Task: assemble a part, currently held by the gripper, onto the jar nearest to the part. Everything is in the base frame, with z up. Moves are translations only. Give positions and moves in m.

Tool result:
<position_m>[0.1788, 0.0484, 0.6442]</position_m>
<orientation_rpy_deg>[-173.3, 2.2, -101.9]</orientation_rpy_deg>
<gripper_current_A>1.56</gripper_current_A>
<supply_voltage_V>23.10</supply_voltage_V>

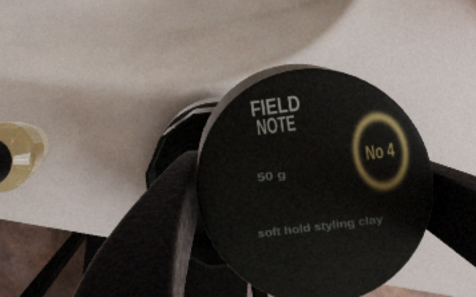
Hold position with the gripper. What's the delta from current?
[0.0000, 0.0000, 0.0000]
